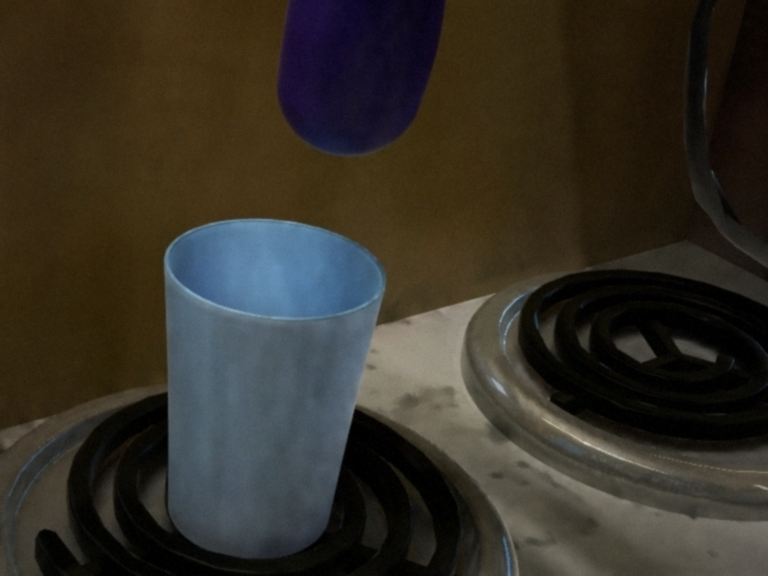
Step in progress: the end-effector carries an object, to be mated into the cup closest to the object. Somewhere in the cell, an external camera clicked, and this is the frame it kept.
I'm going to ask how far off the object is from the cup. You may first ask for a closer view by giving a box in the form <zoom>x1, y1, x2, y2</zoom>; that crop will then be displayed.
<zoom>140, 0, 600, 460</zoom>
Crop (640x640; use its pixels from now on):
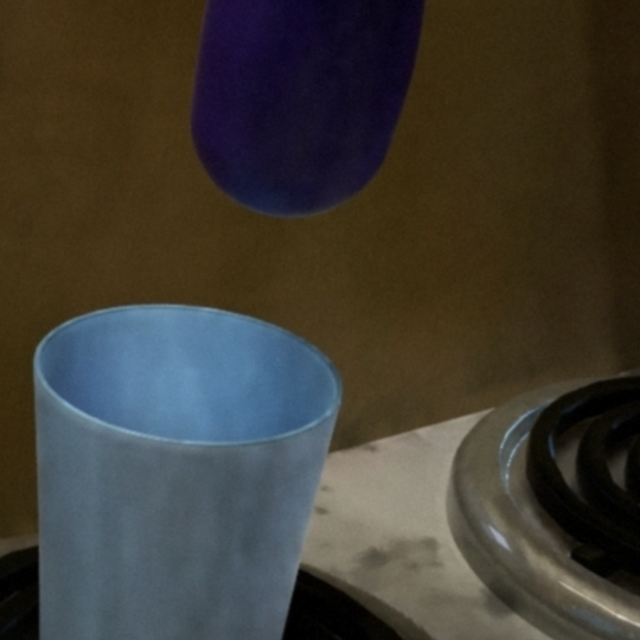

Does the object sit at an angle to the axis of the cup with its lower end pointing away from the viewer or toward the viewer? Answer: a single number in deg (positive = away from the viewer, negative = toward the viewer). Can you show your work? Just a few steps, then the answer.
If it were straight, the object would be seen about 69° from end-on
It's seen about 66° from end-on
Its upper end leans 69 - 66 = 3° toward the viewer, so its lower end points away from the viewer
Final answer: 3

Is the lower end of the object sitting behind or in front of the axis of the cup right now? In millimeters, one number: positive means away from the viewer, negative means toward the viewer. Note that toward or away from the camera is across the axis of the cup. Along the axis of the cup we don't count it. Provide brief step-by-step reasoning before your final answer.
Lower end at (273, 208), cup at (190, 369)
Gap along the axis ≈ 25.8 mm
Pushed straight in, it lands at (254, 357)
Its miss has a component of 19.5 px away from the viewer
Scale that way ≈ 2.77 px/mm
Offset = 19.5 / 2.77 = 7.0 mm
Final answer: 7.0

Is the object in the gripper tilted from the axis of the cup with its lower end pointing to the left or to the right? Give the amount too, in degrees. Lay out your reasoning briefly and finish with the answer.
Lower end at (273, 208)
20 mm back along its center line: (296, 87)
If it were straight, that would be at (289, 84)
The difference has a component of 7.5 px to the right
At about 6.71 px/mm, that's 7.5 / 6.71 = 1.1 mm
Its upper end leans asin(1.1 / 20) = 3° that way, so its lower end points to the left
Final answer: 3° left

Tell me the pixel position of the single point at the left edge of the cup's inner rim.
(41, 351)

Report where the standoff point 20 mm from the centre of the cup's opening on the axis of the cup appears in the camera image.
(203, 252)

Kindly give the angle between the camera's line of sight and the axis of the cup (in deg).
64

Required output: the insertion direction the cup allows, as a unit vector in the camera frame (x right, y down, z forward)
[-0.14, 0.88, 0.45]

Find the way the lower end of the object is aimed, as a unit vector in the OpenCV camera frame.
[-0.19, 0.85, 0.50]

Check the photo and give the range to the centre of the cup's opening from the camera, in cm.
28.9 cm

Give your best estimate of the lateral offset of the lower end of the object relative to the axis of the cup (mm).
12.1
